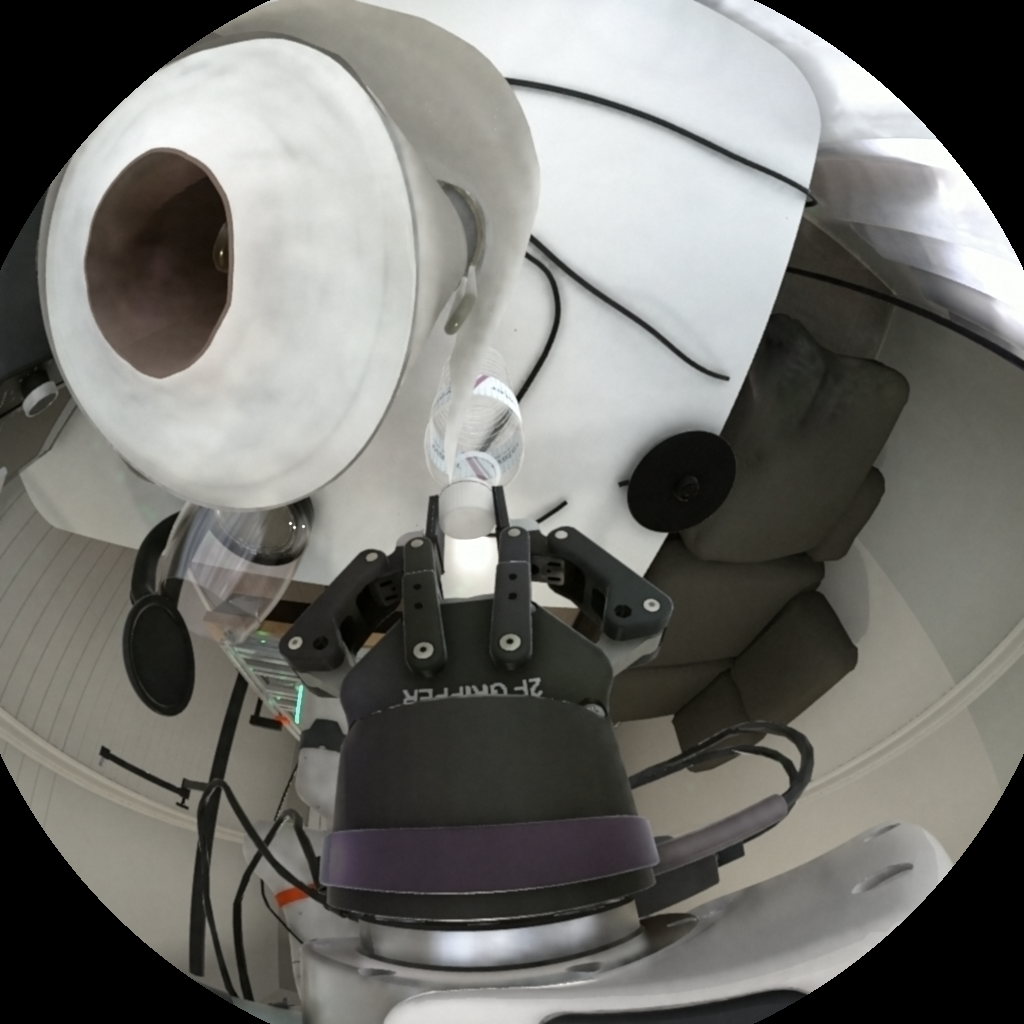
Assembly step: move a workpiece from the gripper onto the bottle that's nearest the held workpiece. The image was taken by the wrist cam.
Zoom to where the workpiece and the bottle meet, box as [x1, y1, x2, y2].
[400, 470, 510, 580]
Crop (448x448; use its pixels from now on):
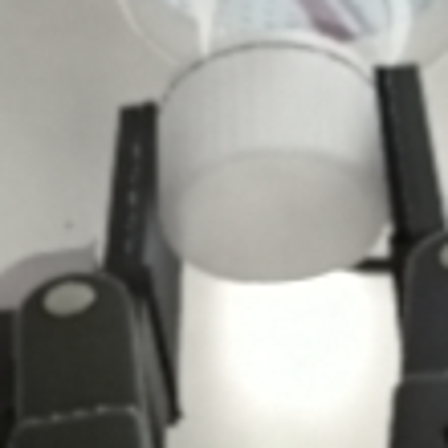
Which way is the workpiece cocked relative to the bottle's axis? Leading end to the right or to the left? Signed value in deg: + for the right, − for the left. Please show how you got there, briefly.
Leading end at [270, 107]
10 mm back along its center line: [273, 169]
If it were straight, that would be at [268, 158]
The difference has a component of 4.3 px to the right
At about 8.43 px/mm, that's 4.3 / 8.43 = 0.5 mm
Its tail end leans asin(0.5 / 10) = 3° that way, so its leading end points to the left
Answer: -3
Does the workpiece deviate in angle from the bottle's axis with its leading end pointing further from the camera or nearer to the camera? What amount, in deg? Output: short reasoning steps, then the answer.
If it were straight, the workpiece would be seen about 36° from end-on
It's seen about 47° from end-on
Its tail end leans 47 - 36 = 11° further from the camera, so its leading end points nearer to the camera
Answer: Nearer, 11°
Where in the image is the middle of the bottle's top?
[306, 91]
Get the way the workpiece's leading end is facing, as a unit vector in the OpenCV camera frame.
[-0.11, -0.76, 0.64]
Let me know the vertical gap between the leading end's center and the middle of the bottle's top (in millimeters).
5.9 mm
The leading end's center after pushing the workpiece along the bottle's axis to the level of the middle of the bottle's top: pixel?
[270, 80]
